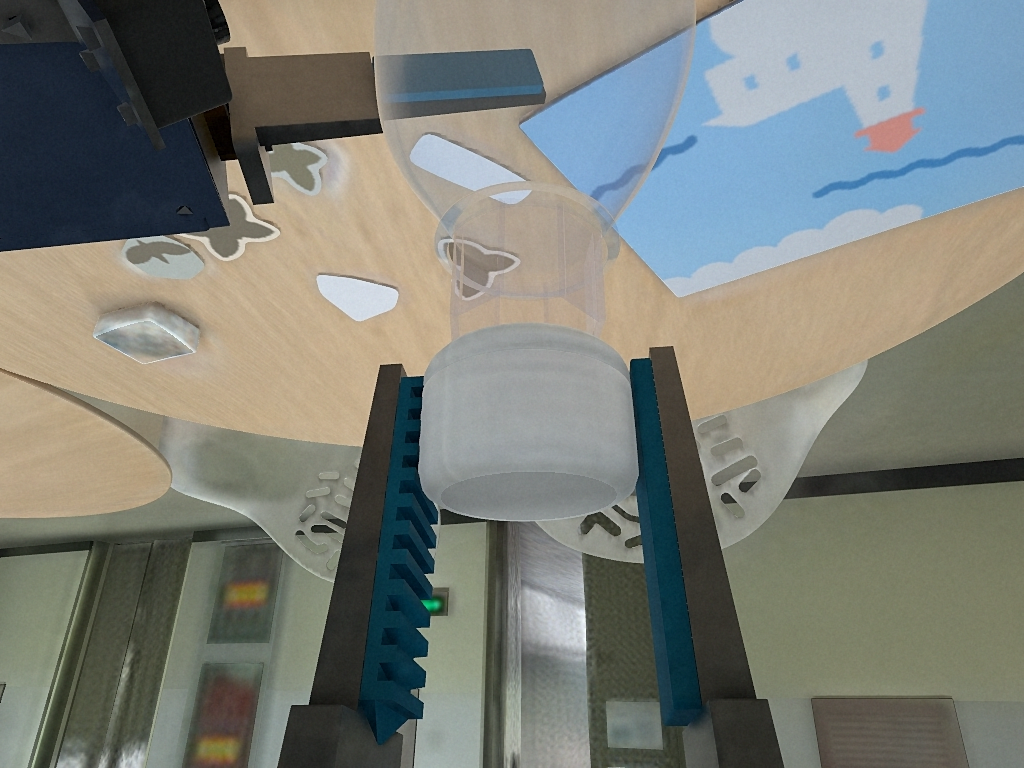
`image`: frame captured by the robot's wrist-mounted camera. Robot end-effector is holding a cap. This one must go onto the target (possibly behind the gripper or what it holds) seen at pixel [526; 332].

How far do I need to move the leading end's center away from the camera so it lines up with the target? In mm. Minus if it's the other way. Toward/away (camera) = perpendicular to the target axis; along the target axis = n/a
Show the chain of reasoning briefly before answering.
Leading end at (526, 368), target at (526, 332)
Gap along the axis ≈ 7.8 mm
Pushed straight on, it lands at (526, 326)
Its miss has a component of 5.7 px closer to the camera
Scale that way ≈ 2.94 px/mm
Offset = 5.7 / 2.94 = 1.9 mm
Answer: 1.9

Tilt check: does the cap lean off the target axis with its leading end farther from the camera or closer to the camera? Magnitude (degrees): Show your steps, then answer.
Leading end at (526, 368)
20 mm back along its center line: (528, 487)
If it were straight, that would be at (525, 487)
The difference has a component of 0.5 px closer to the camera
At about 1.84 px/mm, that's 0.5 / 1.84 = 0.3 mm
Its rear end leans asin(0.3 / 20) = 1° that way, so its leading end points farther from the camera
Answer: 1° farther
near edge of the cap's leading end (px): (526, 317)
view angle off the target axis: 60°
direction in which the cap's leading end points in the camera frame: [-0.01, -0.90, 0.43]
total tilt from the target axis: 1°
